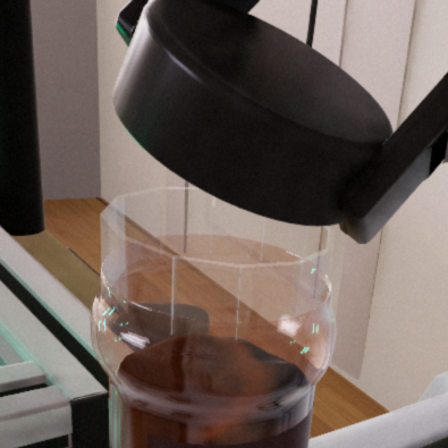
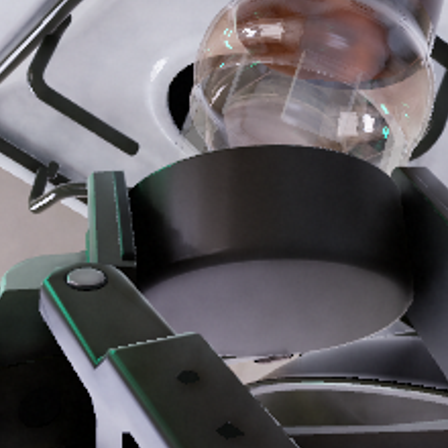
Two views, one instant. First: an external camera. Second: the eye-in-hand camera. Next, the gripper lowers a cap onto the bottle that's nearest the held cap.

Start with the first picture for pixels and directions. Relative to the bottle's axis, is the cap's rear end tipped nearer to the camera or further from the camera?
Nearer

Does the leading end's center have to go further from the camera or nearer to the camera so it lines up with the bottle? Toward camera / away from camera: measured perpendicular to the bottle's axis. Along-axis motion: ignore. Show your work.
The first picture: leading end at (245, 149), bottle at (226, 223)
The second picture: leading end at (257, 213), bottle at (279, 180)
Let g be the gap along the axis, d the offset away from the first picture's camera, and s the offset to the right in the first picture
s ≈ 2.9 mm
In the first picture it looks 15.4 mm out along the axis: 0.94 g + 0.35 d = 15.4
In the second picture it looks 6.9 mm out along the axis: 0.87 g - 0.43 d - 0.25 s = 6.9
Solving: g = 13.1 mm, d = 8.8 mm
Final answer: Nearer

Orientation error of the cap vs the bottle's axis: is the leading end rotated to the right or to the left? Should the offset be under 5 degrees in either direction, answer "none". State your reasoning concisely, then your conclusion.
Leading end at (245, 149)
10 mm back along its center line: (264, 107)
If it were straight, that would be at (249, 100)
The difference has a component of 16.2 px to the right
At about 5.4 px/mm, that's 16.2 / 5.4 = 3.0 mm
Its rear end leans asin(3.0 / 10) = 17° that way, so its leading end points to the left
Final answer: Left

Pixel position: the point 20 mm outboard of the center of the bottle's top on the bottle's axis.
(231, 123)

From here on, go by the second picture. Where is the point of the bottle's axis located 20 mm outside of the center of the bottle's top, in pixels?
(250, 270)

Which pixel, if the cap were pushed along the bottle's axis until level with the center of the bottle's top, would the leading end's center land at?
(277, 154)

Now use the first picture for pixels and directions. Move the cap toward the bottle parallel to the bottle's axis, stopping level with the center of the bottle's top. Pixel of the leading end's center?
(241, 210)

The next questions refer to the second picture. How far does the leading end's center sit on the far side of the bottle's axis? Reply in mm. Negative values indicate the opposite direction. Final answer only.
-9.1

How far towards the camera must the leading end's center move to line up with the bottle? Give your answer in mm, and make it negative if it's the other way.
-9.1

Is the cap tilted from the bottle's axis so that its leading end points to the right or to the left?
Left

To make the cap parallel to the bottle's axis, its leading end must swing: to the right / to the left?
Right
